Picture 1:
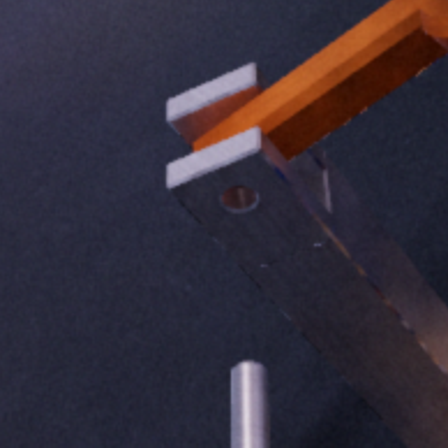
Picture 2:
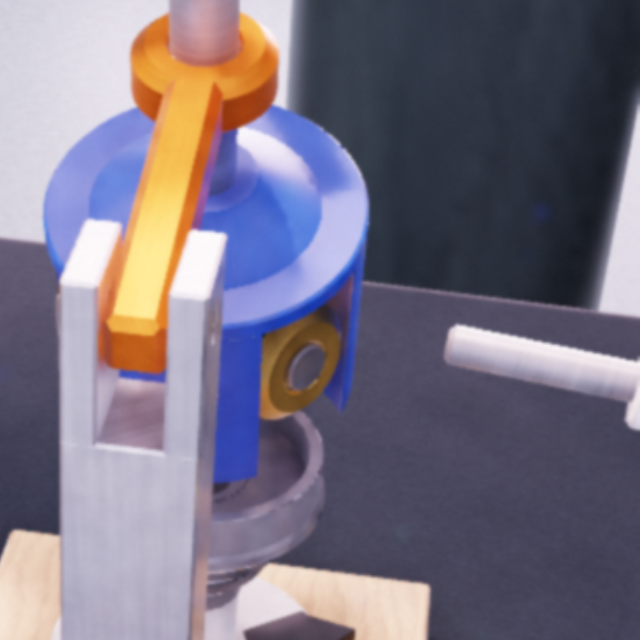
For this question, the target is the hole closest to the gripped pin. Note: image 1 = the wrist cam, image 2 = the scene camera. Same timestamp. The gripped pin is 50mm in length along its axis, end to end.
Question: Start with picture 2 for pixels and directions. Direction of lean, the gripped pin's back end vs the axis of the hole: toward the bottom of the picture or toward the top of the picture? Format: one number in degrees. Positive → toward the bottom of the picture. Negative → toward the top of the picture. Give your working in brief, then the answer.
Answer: Leading end at (446, 343)
20 mm back along its center line: (581, 371)
If it were straight, that would be at (583, 358)
The difference has a component of 12.6 px toward the bottom of the picture
At about 6.76 px/mm, that's 12.6 / 6.76 = 1.9 mm
Its back end leans asin(1.9 / 20) = 5° that way, so its leading end points toward the top of the picture
Answer: 5
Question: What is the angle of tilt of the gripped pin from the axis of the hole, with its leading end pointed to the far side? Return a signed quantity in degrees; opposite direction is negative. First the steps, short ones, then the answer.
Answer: If it were straight, the gripped pin would be seen about 92° from end-on
It's seen about 90° from end-on
Its back end leans 92 - 90 = 2° to the near side, so its leading end points to the far side
Answer: 2
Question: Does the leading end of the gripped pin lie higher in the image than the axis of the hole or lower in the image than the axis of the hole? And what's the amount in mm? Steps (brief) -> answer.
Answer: Leading end at (446, 343), hole at (214, 320)
Gap along the axis ≈ 35.1 mm
Pushed straight in, it lands at (215, 316)
Its miss has a component of 4.4 px toward the top of the picture
Scale that way ≈ 6.53 px/mm
Offset = 4.4 / 6.53 = 0.7 mm
Answer: Higher, 0.7 mm
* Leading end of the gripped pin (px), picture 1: (249, 366)
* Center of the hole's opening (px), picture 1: (239, 198)
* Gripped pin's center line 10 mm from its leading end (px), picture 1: (250, 427)
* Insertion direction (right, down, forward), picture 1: [-0.02, -0.60, 0.80]
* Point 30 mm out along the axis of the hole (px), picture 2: (411, 343)
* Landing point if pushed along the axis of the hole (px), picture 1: (241, 196)
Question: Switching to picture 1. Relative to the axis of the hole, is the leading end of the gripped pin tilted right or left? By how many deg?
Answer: Right, 2°
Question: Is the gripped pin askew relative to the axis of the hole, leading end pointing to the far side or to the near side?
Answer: Near side
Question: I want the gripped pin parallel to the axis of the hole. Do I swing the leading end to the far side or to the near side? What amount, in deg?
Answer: Far side, 5°
